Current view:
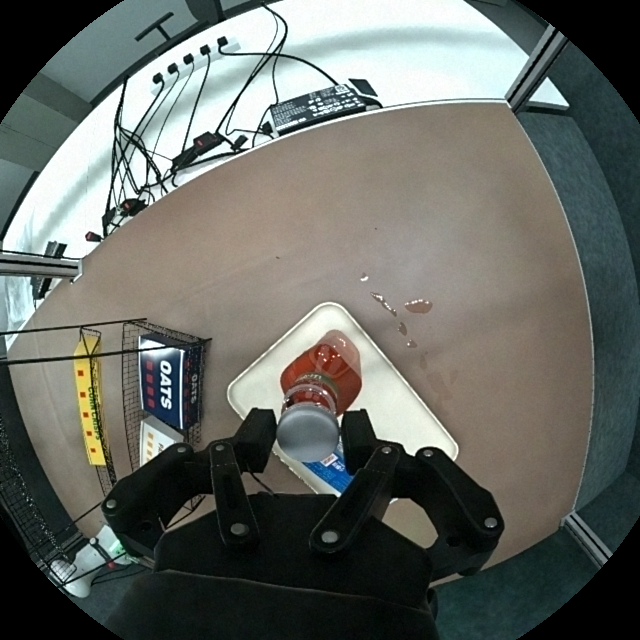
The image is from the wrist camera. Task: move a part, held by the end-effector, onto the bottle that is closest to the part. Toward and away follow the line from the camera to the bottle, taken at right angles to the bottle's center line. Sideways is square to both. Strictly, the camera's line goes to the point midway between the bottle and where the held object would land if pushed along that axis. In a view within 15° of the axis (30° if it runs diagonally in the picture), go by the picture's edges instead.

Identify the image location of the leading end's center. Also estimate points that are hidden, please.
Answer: (308, 429)

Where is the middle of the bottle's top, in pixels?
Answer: (304, 416)

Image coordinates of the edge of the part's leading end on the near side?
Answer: (319, 404)

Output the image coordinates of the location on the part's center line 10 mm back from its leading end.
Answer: (307, 437)

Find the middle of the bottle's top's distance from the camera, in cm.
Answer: 18.7 cm

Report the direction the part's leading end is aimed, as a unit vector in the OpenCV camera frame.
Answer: [0.02, -0.10, 1.00]

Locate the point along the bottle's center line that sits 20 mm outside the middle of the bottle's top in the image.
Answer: (298, 429)

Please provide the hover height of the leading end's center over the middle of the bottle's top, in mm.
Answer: 17.0

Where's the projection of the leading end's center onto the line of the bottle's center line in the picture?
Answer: (299, 427)

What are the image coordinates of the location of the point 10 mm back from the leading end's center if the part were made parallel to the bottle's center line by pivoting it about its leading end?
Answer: (305, 436)

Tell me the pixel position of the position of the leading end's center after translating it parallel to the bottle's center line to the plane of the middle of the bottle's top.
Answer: (312, 419)

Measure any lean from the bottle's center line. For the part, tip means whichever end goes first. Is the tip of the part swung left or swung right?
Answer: It's swung left.

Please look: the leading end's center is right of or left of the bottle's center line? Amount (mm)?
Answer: 5.8 mm right

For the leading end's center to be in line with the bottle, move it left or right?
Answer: left

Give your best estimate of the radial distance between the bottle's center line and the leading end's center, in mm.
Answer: 5.8
